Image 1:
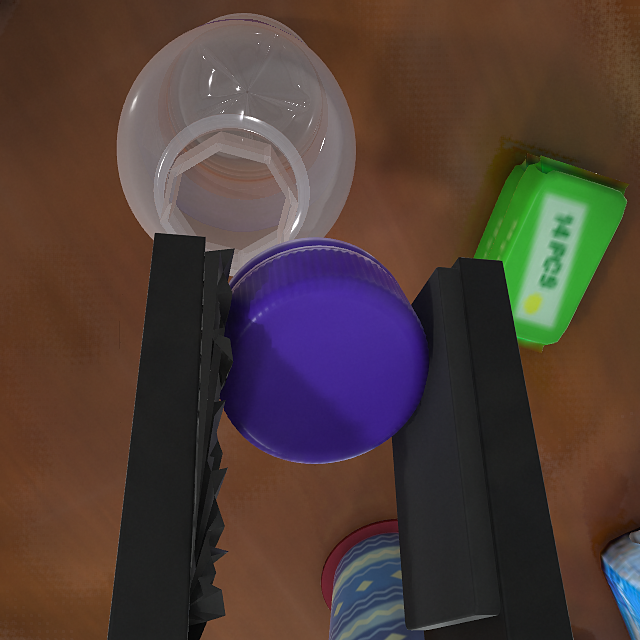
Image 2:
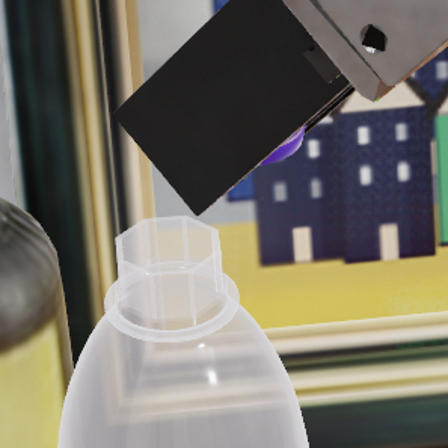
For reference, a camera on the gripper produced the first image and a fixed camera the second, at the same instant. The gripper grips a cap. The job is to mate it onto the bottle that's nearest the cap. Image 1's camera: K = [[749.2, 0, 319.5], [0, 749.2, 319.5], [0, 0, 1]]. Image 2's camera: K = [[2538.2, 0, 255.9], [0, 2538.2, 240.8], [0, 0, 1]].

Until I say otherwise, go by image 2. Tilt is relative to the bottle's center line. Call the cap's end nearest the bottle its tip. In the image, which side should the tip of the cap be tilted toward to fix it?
Right
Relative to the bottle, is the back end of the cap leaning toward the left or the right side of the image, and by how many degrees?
Toward the right side, 5.9 degrees
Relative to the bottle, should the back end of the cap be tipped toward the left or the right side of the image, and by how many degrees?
Toward the left side, 5.9 degrees
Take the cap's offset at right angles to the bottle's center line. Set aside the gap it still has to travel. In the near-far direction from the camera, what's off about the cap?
It's too far from the camera.
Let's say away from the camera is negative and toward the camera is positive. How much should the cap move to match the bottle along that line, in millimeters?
+6 mm
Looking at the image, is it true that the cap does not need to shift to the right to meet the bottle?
Yes
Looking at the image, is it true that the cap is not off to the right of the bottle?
No
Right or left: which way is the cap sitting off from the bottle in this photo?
right
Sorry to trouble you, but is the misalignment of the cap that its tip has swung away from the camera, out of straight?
No
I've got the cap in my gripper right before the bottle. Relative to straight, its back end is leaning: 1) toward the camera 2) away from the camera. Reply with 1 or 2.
2
